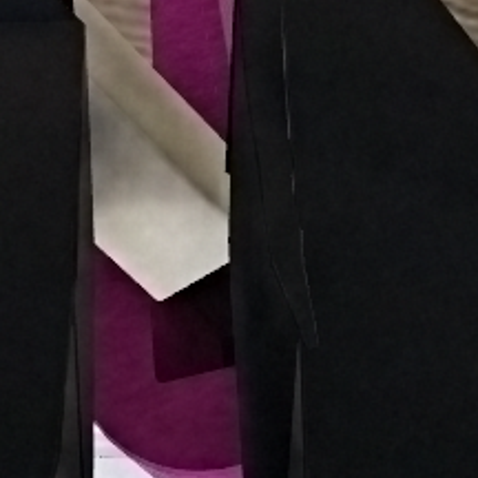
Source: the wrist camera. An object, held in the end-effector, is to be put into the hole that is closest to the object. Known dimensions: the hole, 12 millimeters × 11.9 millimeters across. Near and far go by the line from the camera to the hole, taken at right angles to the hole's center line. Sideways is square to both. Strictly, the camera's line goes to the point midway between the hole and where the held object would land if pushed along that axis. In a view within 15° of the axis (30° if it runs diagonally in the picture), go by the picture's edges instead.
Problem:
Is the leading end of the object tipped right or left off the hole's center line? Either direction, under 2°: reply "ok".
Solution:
right
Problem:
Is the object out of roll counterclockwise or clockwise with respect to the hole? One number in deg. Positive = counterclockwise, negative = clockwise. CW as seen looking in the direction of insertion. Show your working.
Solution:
Across its leading end, its midline runs from [157, 259] to [252, 203]
Matched to the hole, that would run from [157, 254] to [252, 207]
So it's rolled about 6° counterclockwise
Final answer: 6
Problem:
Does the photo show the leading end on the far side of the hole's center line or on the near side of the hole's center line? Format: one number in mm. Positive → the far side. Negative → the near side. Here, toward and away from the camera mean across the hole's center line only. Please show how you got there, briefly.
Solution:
Leading end at [204, 231], hole at [214, 299]
Gap along the axis ≈ 8.4 mm
Pushed straight in, it lands at [237, 273]
Its miss has a component of 4.1 px to the far side
Scale that way ≈ 10.36 px/mm
Offset = 4.1 / 10.36 = 0.4 mm
Final answer: 0.4
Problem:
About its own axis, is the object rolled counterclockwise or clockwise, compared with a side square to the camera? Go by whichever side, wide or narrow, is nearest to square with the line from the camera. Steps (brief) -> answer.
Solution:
Across its leading end, its midline runs from [157, 259] to [252, 203]
Square to the camera, that would run from [163, 277] to [244, 186]
So it's rolled about 29° clockwise
Final answer: clockwise
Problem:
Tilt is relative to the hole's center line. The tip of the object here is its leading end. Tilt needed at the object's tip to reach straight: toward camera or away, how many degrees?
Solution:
Away, 22°
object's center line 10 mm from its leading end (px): [129, 158]
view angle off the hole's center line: 30°
